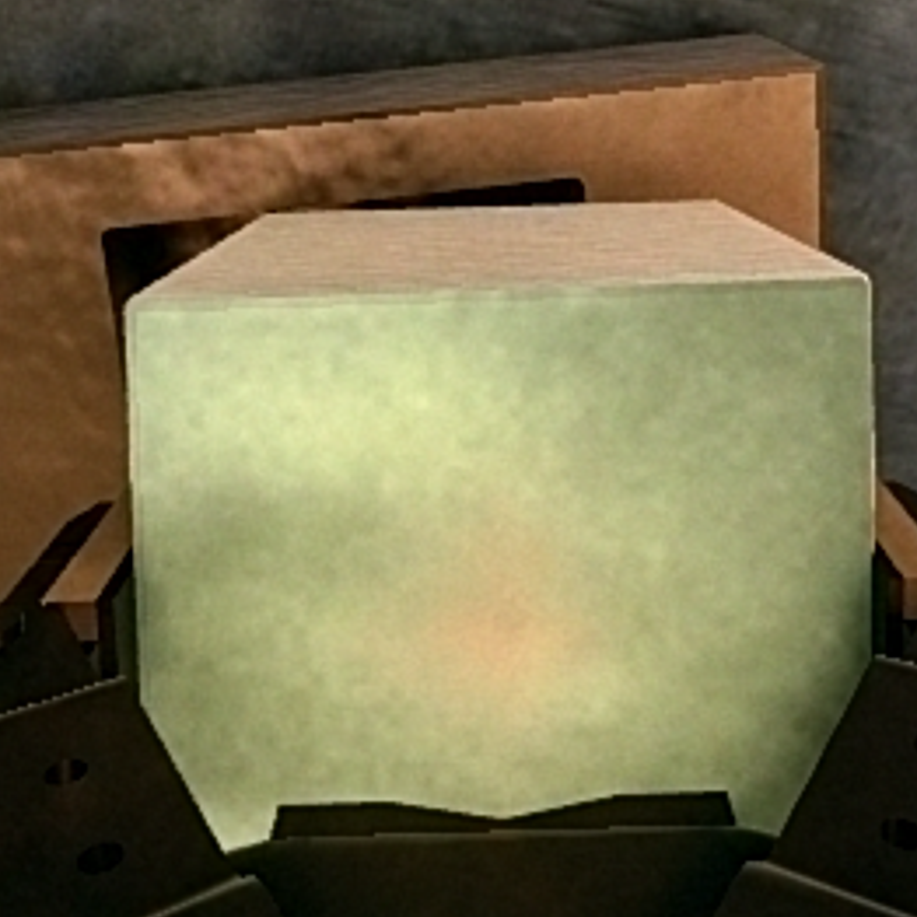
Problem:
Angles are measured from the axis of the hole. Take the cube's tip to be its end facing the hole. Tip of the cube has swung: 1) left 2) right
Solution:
2
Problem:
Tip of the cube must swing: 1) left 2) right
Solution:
1
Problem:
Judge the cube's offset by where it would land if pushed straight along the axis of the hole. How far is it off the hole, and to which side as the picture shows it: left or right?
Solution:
19.7 mm to the right
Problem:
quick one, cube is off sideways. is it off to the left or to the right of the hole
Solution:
to the right
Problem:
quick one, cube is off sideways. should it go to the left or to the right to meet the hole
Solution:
to the left
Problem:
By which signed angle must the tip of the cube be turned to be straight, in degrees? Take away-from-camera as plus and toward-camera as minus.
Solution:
-11.3°
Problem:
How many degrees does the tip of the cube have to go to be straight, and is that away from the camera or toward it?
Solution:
11.3°, toward the camera
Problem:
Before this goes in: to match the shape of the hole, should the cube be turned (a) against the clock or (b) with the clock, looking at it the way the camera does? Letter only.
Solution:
a
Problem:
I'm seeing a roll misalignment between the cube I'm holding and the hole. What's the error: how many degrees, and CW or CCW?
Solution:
4.1° CW
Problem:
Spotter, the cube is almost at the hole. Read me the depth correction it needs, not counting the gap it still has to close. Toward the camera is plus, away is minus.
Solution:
-3.0 mm
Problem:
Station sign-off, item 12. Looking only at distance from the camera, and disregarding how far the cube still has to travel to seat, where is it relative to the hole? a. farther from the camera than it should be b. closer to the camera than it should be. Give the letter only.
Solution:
b
